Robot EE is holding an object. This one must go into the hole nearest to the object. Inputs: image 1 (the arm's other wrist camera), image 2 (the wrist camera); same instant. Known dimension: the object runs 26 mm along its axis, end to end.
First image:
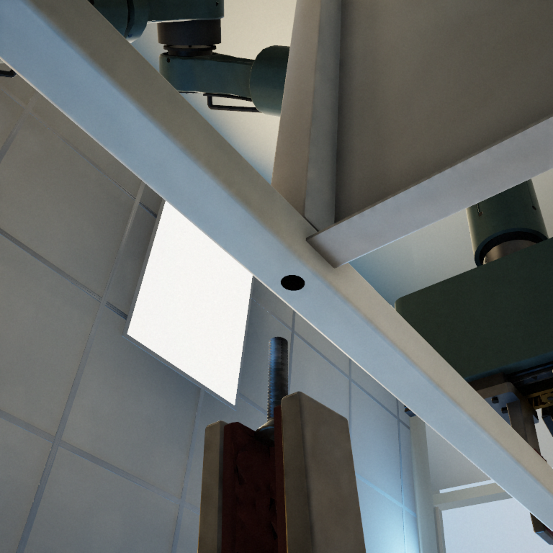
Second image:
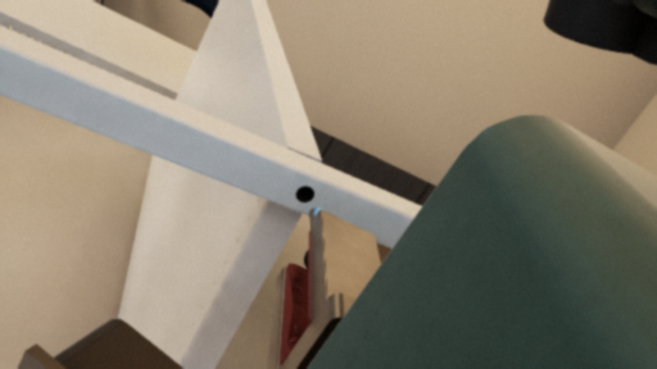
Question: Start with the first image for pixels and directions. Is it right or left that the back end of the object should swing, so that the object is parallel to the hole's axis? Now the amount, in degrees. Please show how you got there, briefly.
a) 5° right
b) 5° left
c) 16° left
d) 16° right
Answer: Leading end at (278,340)
10 mm back along its center line: (278,375)
If it were straight, that would be at (274,375)
The difference has a component of 3.3 px right
At about 4.24 px/mm, that's 3.3 / 4.24 = 0.8 mm
Its back end leans asin(0.8 / 10) = 5° that way, so its leading end points left
Final answer: b
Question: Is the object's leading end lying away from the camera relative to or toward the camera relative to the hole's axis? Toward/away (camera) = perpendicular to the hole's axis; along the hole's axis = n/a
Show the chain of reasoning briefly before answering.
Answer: The first image: leading end at (278,340), hole at (292,282)
The second image: leading end at (316,212), hole at (305,194)
Let g be the gap along the axis, d the offset away from the first image's camera, and s the offset to the right in the first image
s ≈ -2.3 mm
In the first image it looks 14.5 mm out along the axis: 0.76 g + 0.66 d + 0.01 s = 14.5
In the second image it looks 6.6 mm out along the axis: 0.49 g - 0.86 d + 0.12 s = 6.6
Solving: g = 17.4 mm, d = 1.9 mm
Final answer: Away
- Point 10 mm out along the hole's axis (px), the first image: (290,312)
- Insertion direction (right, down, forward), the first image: [0.08, -0.75, 0.66]
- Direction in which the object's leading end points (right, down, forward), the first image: [0.01, -0.76, 0.65]
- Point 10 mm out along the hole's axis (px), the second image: (309,208)
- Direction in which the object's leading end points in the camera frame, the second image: [-0.08, -0.48, 0.88]
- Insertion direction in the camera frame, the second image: [-0.16, -0.46, 0.87]
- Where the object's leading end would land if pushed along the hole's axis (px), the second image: (309,187)
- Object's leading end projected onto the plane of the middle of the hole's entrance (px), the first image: (283,287)
